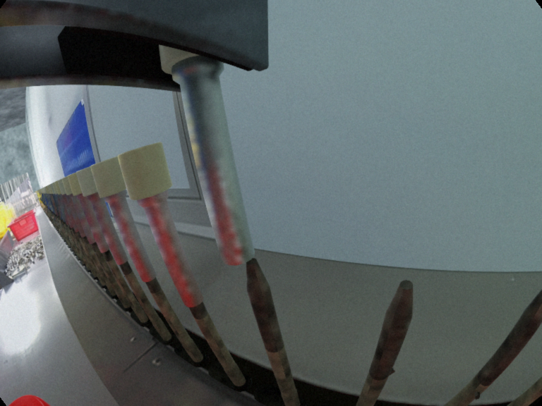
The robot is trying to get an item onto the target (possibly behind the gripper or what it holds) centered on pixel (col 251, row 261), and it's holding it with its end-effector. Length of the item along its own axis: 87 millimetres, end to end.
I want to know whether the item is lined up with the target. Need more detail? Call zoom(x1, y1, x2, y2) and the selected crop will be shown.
zoom(180, 180, 280, 280)
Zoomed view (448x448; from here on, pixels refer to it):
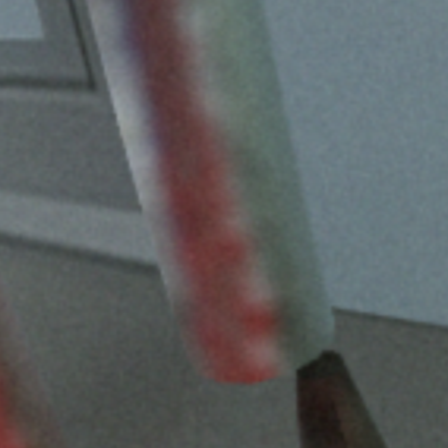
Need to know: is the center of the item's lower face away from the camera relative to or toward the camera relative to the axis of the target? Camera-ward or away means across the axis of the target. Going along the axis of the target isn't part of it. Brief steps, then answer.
Bottom at (261, 339), target at (318, 364)
Gap along the axis ≈ 1.7 mm
Pushed straight on, it lands at (265, 357)
Its miss has a component of 20.2 px away from the camera
Scale that way ≈ 6.75 px/mm
Offset = 20.2 / 6.75 = 3.0 mm
Answer: away
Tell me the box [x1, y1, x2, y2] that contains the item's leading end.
[189, 300, 334, 383]
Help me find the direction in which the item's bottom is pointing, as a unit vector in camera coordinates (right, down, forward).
[0.16, 0.93, 0.33]
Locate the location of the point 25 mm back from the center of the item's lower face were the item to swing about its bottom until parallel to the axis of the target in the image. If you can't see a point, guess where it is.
(184, 43)
